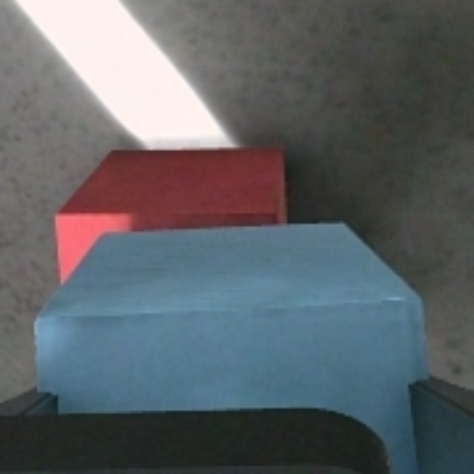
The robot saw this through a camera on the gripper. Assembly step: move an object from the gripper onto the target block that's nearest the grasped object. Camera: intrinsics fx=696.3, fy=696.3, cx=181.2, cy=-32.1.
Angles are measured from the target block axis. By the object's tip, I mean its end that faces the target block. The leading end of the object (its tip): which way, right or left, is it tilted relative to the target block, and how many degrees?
Left, 4°
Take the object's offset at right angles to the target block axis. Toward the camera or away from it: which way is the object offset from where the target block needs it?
Toward
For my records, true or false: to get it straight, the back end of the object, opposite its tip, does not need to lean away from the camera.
False
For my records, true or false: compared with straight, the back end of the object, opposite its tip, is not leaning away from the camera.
True
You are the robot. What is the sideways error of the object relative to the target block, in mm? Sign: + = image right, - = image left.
+15.4 mm
